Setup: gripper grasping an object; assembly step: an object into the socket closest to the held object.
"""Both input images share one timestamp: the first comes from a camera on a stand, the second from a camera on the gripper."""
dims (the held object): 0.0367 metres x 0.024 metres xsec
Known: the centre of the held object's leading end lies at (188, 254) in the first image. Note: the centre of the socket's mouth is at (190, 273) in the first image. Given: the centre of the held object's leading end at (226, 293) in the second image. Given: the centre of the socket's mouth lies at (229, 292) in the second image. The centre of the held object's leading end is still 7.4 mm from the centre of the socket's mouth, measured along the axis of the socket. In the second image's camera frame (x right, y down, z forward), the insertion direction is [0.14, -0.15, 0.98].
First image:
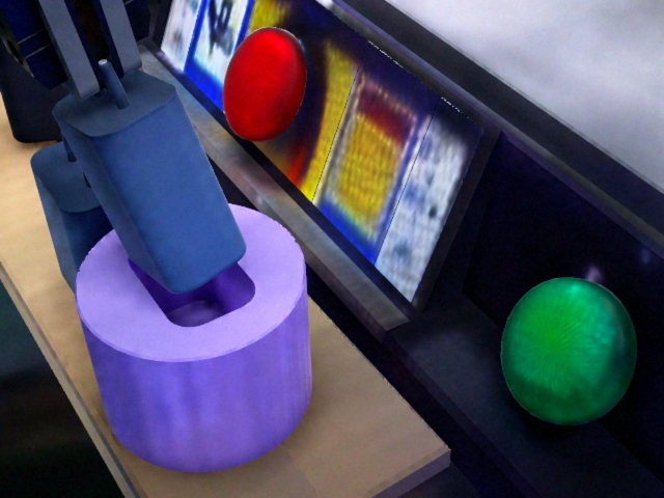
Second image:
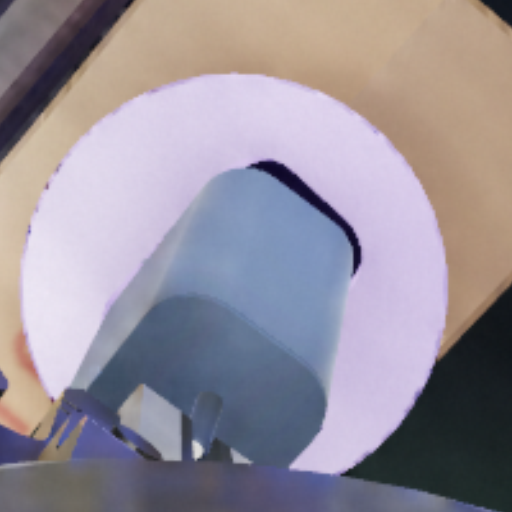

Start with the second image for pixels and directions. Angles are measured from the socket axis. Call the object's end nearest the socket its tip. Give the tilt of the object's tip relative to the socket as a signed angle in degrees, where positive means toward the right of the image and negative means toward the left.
+3°
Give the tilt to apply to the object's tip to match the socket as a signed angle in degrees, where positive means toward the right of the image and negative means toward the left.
-3°
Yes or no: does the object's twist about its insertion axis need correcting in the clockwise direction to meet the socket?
Yes
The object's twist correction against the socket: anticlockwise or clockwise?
The twist correction is clockwise.
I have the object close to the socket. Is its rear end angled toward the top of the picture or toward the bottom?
Bottom
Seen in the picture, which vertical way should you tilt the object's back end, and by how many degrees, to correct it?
Up, 18°
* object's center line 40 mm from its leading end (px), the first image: (125, 126)
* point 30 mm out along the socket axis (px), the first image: (176, 187)
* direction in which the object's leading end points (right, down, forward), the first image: [0.31, 0.79, 0.53]
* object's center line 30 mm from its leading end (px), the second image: (194, 383)
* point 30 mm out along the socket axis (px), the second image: (209, 307)
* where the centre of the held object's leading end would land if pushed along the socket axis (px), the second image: (230, 290)
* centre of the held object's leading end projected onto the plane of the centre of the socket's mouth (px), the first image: (191, 274)
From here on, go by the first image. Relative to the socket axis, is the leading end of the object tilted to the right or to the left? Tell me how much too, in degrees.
right, 15 deg
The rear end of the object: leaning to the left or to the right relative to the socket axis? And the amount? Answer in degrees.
left, 15 deg
